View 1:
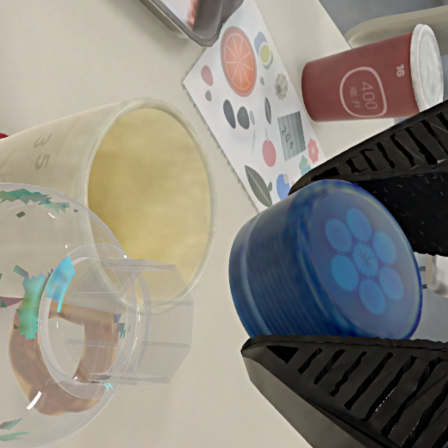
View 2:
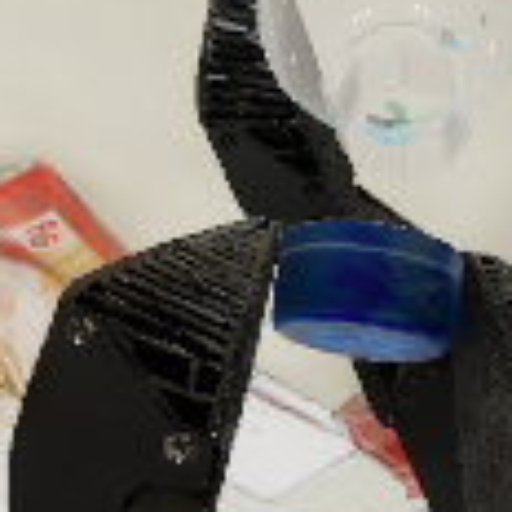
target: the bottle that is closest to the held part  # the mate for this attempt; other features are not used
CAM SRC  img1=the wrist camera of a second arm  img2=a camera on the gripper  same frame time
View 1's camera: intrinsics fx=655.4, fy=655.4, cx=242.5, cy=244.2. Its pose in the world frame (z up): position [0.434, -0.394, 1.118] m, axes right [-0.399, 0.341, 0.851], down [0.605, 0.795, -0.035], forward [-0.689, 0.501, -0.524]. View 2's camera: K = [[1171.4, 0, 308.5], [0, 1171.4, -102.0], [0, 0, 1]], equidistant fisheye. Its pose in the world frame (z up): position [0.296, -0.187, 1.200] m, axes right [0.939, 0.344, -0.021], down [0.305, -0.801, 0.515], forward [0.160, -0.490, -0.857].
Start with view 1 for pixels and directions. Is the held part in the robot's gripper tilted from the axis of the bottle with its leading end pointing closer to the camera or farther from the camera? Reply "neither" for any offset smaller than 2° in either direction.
farther
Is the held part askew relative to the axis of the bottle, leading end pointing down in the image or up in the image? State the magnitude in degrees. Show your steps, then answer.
Leading end at (297, 292)
10 mm back along its center line: (336, 273)
If it were straight, that would be at (349, 293)
The difference has a component of 18.7 px up in the image
At about 5.92 px/mm, that's 18.7 / 5.92 = 3.2 mm
Its tail end leans asin(3.2 / 10) = 19° that way, so its leading end points down in the image
=> 19° down
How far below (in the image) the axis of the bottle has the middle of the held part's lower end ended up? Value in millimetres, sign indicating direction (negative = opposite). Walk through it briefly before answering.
Leading end at (297, 292), bottle at (156, 322)
Gap along the axis ≈ 29.2 mm
Pushed straight on, it lands at (167, 292)
Its miss has a component of 30.2 px up in the image
Scale that way ≈ 5.04 px/mm
Offset = 30.2 / 5.04 = 6.0 mm
=> -6.0
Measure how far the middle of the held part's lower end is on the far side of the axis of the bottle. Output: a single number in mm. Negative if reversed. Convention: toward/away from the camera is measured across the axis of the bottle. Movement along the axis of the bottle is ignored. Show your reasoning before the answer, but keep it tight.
View 1: leading end at (297, 292), bottle at (156, 322)
View 2: leading end at (372, 249), bottle at (405, 135)
Let g be the gap along the axis, d the offset away from view 1's camera, and s the offset downward in view 1
s ≈ -6.0 mm
In view 1 it looks 24.5 mm out along the axis: 0.78 g + 0.63 d + 0.02 s = 24.5
In view 2 it looks 19.3 mm out along the axis: 0.68 g - 0.68 d - 0.27 s = 19.3
Solving: g = 29.1 mm, d = 3.1 mm
=> 3.1
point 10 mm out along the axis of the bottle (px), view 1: (198, 323)
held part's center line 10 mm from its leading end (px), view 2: (364, 305)
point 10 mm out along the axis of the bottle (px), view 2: (407, 171)
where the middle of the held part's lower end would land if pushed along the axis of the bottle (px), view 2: (369, 134)
